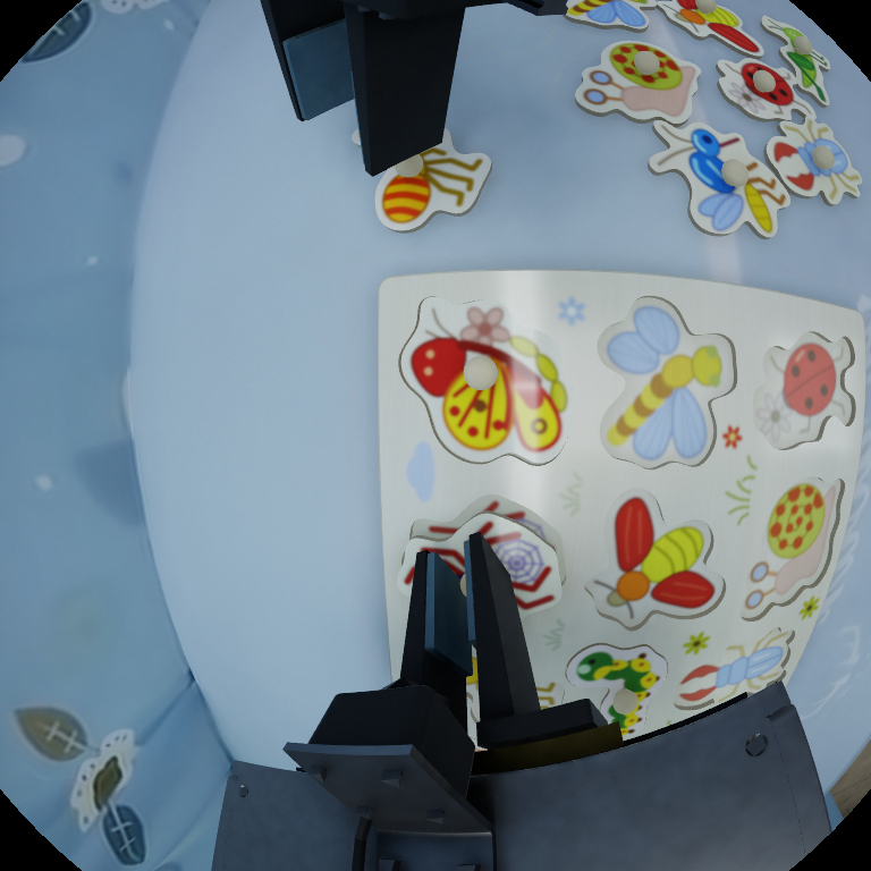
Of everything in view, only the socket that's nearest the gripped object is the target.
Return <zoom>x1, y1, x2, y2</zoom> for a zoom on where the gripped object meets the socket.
<zoom>380, 400, 690, 710</zoom>
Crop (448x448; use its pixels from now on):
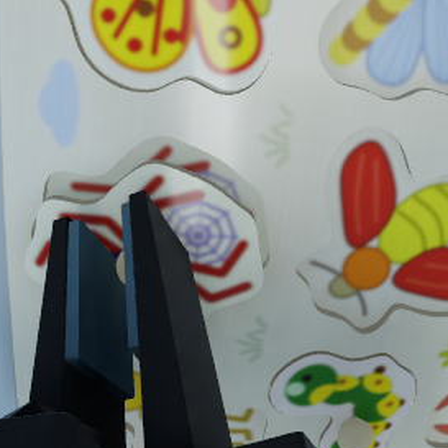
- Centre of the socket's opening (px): x=146, y=241
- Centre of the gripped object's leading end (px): x=142, y=263
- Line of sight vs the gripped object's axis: 29 degrees
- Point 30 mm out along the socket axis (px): x=126, y=297
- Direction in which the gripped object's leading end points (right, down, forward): [0.24, -0.12, 0.96]
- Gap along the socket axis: 2.0 mm
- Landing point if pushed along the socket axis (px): x=143, y=260
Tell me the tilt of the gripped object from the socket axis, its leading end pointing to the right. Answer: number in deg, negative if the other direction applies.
-1
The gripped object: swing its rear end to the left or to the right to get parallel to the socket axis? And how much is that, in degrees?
1 degree left
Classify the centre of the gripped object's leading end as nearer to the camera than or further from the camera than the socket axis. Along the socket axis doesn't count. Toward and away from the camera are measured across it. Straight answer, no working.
Further
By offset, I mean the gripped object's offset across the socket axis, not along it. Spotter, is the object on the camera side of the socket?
No
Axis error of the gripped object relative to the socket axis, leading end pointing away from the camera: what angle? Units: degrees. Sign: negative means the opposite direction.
1
